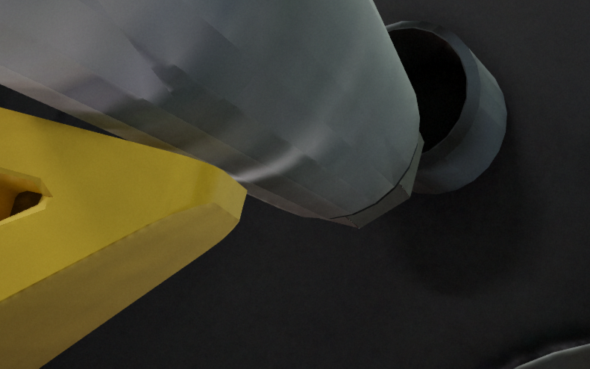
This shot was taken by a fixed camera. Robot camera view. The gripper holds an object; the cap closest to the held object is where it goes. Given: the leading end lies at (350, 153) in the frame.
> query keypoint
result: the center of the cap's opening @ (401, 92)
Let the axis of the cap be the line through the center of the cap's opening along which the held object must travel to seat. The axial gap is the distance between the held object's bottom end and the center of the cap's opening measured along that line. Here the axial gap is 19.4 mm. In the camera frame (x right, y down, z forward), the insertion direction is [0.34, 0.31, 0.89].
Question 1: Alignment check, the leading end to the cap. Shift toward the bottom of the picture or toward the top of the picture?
up
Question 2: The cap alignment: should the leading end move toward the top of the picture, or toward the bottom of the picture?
up
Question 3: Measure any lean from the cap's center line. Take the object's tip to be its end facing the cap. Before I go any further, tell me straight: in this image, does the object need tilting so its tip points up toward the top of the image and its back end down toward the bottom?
No
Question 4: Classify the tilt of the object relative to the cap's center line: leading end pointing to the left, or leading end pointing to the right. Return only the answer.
left
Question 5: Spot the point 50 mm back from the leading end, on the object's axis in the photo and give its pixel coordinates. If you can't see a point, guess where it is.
(262, 49)
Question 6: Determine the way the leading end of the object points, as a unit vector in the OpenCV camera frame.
[0.11, 0.27, 0.96]
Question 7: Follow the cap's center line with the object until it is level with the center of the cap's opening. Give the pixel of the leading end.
(398, 183)
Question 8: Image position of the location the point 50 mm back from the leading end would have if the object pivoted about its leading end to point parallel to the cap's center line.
(149, 31)
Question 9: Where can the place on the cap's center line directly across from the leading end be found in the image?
(354, 53)
